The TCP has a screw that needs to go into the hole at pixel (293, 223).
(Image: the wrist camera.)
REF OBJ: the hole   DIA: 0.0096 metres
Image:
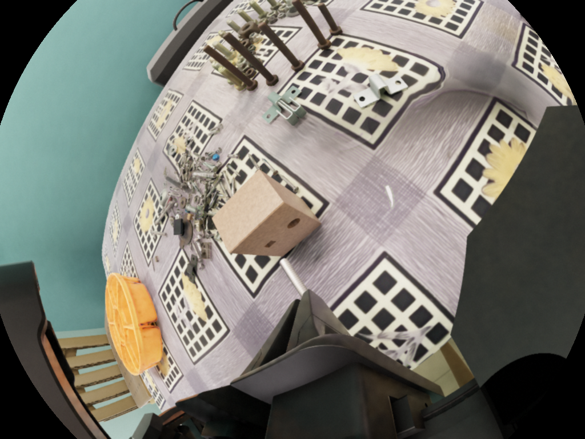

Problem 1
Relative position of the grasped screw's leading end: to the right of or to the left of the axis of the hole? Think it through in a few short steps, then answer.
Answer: Leading end at [282, 260], hole at [293, 223]
Gap along the axis ≈ 16.5 mm
Pushed straight in, it lands at [268, 238]
Its miss has a component of 29.6 px left
Scale that way ≈ 1.6 px/mm
Offset = 29.6 / 1.6 = 18.5 mm
Answer: Left
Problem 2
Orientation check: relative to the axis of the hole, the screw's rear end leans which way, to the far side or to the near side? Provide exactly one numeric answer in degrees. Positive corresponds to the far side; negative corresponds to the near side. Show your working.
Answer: If it were straight, the screw would be seen about 74° from end-on
It's seen about 68° from end-on
Its rear end leans 74 - 68 = 6° to the near side, so its leading end points to the far side
Answer: -6
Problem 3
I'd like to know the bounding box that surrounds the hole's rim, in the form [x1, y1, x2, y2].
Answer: [287, 218, 300, 228]
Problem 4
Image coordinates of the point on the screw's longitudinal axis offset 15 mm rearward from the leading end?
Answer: [296, 280]
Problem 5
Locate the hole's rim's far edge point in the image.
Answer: [294, 226]
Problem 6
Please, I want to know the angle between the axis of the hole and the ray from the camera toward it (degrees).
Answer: 68
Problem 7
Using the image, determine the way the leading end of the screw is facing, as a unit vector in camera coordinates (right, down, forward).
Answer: [-0.53, -0.70, 0.49]
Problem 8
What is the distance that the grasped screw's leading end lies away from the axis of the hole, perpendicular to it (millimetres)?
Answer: 18.6
